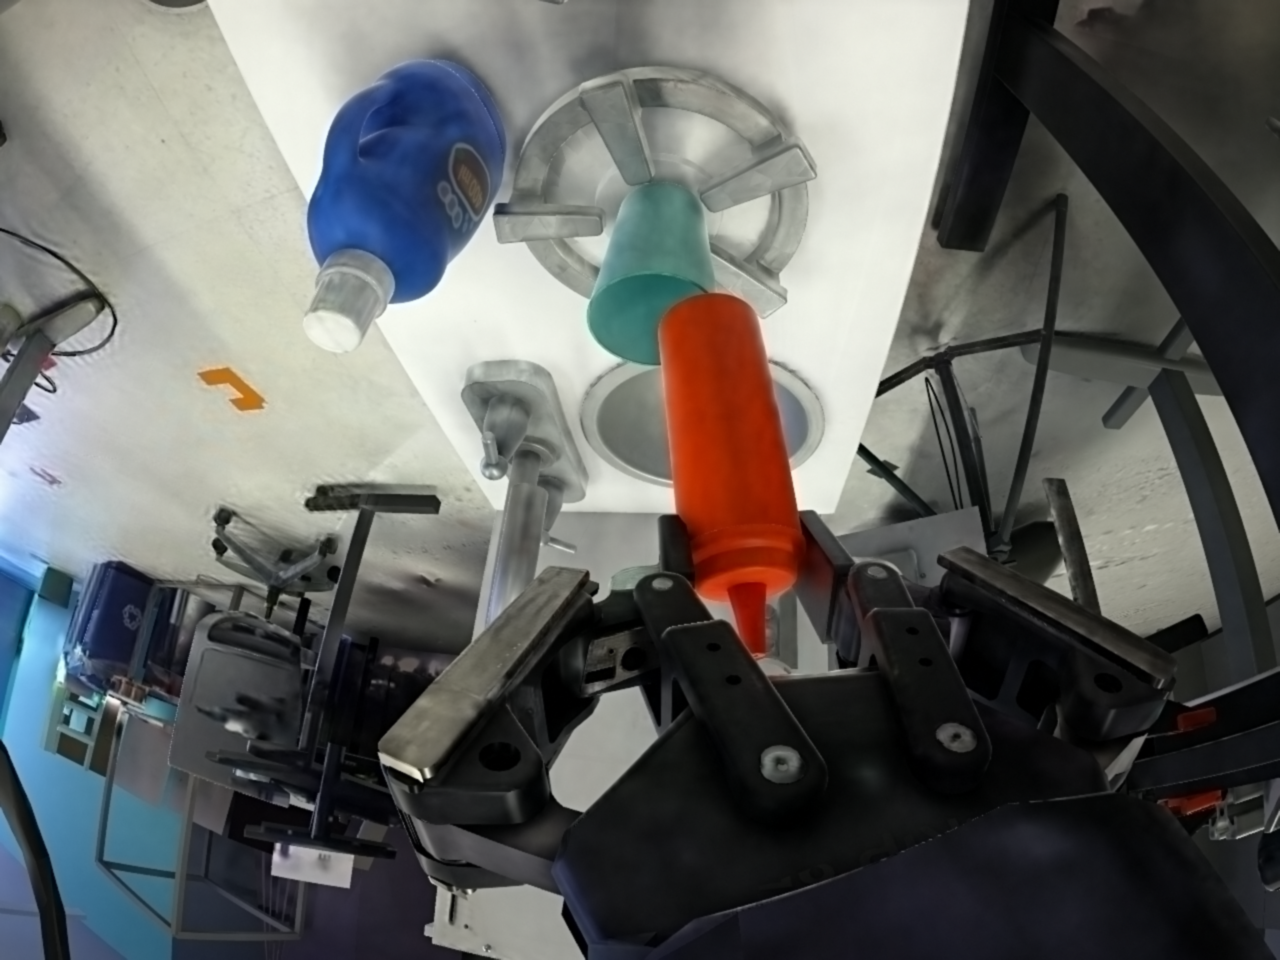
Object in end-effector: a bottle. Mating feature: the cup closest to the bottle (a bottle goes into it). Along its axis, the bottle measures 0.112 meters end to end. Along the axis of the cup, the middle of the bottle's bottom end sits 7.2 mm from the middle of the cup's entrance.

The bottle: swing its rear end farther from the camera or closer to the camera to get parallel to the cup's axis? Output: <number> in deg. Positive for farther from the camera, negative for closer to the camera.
-0.2

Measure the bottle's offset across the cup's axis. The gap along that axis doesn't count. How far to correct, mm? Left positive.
19.2 mm

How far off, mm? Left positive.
-19.2 mm

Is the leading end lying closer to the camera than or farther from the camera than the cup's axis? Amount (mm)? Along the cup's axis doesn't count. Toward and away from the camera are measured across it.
5.9 mm closer

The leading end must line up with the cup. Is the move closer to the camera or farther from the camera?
farther

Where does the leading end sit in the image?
(708, 328)

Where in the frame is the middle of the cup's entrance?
(653, 322)

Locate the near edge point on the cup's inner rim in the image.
(653, 274)

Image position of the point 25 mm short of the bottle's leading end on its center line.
(717, 384)

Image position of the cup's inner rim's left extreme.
(589, 320)

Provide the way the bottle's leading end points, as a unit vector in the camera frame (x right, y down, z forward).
[-0.05, -0.87, 0.49]

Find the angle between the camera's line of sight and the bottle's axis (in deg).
46.7

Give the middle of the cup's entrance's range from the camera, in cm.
22.0 cm

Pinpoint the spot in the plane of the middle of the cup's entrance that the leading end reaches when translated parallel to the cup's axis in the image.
(708, 313)

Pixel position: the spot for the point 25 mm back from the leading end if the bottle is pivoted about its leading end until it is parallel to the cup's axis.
(708, 384)
